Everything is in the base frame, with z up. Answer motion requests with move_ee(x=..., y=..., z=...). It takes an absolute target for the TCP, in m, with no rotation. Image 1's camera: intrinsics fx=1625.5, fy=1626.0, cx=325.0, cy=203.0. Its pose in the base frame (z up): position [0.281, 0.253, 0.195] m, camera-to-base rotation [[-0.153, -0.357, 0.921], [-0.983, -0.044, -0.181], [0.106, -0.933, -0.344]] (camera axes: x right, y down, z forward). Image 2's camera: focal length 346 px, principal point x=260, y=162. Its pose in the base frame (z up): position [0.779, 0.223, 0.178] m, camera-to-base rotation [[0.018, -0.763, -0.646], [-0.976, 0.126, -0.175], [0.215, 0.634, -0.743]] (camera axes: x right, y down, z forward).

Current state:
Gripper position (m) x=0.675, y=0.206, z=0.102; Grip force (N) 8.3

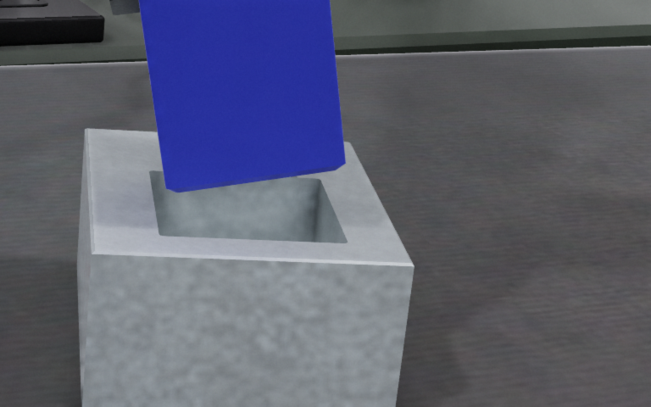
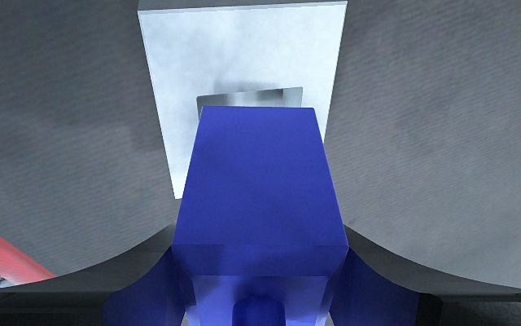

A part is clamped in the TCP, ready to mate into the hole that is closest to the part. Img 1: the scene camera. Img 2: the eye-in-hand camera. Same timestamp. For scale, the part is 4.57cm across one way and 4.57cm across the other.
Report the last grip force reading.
8.3 N
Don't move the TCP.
move_ee(x=0.675, y=0.206, z=0.102)
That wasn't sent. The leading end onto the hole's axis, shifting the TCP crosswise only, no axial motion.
move_ee(x=0.672, y=0.206, z=0.102)
